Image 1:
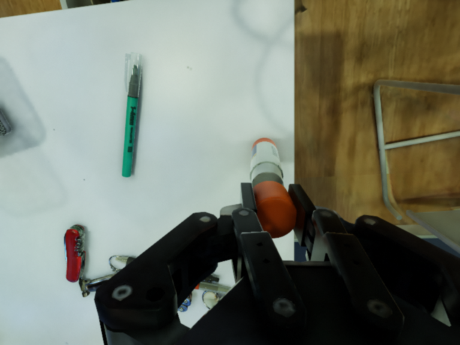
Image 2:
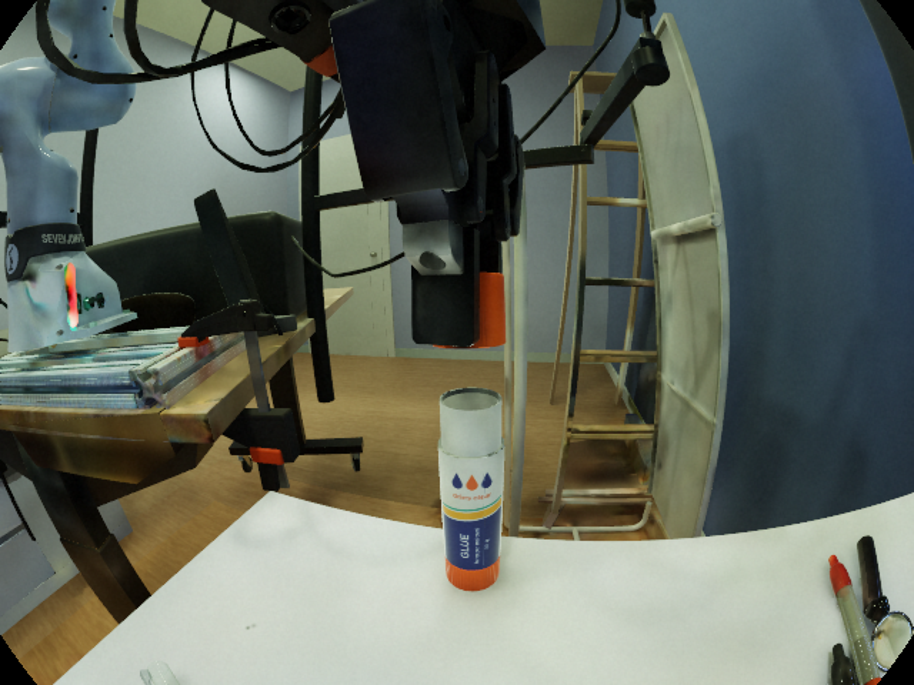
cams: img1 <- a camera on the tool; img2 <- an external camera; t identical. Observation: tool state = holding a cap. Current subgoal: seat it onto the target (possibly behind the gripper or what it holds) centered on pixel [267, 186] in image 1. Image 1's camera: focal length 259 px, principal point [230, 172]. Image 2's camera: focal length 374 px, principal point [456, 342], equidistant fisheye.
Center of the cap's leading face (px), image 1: [268, 199]
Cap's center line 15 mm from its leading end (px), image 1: [271, 210]
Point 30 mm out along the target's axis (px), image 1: [269, 206]
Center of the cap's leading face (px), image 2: [468, 343]
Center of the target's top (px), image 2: [470, 398]
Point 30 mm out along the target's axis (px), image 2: [469, 320]
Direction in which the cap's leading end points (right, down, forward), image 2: [0.03, 0.99, 0.12]
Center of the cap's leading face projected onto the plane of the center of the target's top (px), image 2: [469, 398]
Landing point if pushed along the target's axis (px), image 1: [267, 186]
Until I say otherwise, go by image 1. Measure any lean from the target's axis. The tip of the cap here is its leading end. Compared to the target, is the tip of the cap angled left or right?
Left.
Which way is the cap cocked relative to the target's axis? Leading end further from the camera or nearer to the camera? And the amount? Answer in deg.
1 degree further
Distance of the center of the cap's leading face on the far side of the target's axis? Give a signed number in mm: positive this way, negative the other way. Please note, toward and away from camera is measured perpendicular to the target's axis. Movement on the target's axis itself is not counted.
-0.3
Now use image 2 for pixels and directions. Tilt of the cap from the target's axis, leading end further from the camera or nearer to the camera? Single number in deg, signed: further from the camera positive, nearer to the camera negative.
-6
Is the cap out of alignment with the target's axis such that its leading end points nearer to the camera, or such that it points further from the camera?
Nearer
